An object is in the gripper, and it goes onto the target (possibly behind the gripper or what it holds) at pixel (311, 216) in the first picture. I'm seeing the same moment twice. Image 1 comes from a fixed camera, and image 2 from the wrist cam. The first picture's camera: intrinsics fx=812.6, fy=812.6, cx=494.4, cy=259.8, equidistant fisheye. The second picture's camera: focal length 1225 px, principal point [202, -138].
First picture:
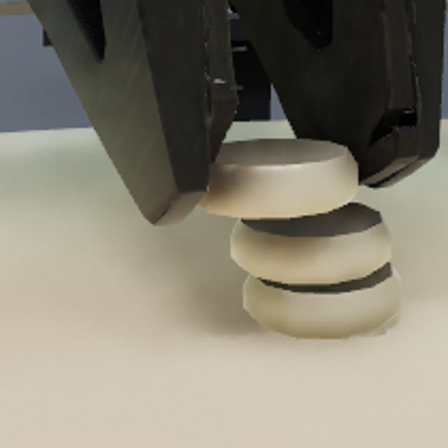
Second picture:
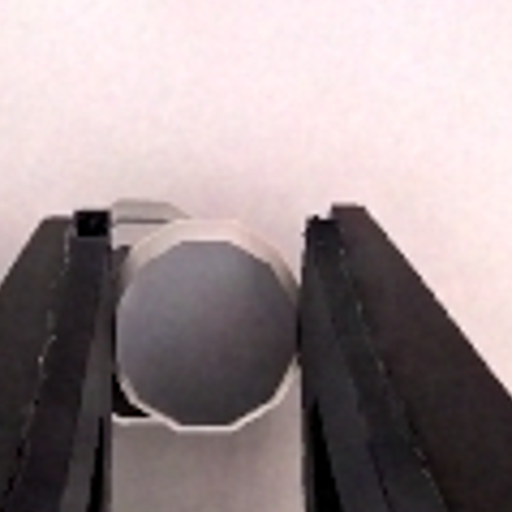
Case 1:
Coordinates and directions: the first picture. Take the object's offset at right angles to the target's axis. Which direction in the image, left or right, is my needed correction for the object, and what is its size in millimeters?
Right, 3.7 mm
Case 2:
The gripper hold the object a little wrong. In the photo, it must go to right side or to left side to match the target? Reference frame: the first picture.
Right side
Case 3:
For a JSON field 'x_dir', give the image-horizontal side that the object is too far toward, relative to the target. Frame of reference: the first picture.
left
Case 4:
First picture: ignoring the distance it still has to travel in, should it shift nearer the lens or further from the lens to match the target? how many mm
further from the lens, 3.9 mm
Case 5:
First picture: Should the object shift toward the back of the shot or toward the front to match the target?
Toward the back
